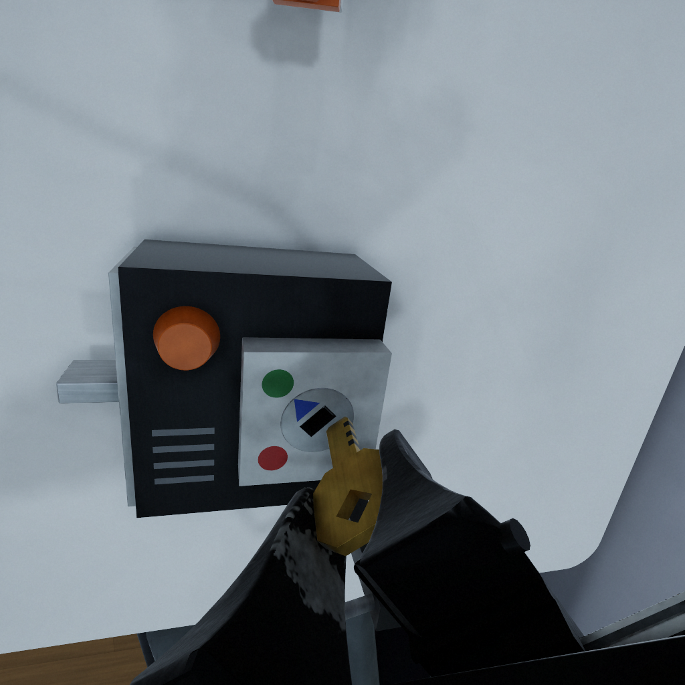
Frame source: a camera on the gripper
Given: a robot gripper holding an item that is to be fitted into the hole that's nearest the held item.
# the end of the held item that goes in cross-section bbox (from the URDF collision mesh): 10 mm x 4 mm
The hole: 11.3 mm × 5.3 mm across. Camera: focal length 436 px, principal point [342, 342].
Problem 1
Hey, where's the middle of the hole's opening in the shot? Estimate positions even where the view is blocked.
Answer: [318, 421]
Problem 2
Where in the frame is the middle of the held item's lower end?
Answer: [338, 423]
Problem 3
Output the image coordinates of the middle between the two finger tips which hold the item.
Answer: [363, 489]
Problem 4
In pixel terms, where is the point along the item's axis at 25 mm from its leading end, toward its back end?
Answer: [348, 466]
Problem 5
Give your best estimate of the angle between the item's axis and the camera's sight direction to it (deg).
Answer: 36
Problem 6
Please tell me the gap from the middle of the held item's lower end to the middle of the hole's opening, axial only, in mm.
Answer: 7.5
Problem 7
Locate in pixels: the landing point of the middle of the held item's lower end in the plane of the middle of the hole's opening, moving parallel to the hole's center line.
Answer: [333, 412]
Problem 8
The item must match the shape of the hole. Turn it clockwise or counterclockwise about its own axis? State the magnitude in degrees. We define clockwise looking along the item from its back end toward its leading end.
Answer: 3° counterclockwise
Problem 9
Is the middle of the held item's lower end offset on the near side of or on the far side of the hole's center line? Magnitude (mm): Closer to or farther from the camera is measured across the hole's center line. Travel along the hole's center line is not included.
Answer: 0.9 mm to the near side
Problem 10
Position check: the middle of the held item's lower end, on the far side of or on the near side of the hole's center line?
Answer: near side
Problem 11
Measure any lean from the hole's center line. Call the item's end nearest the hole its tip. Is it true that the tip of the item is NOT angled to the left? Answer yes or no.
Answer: yes
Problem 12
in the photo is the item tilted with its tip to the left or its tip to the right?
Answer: right
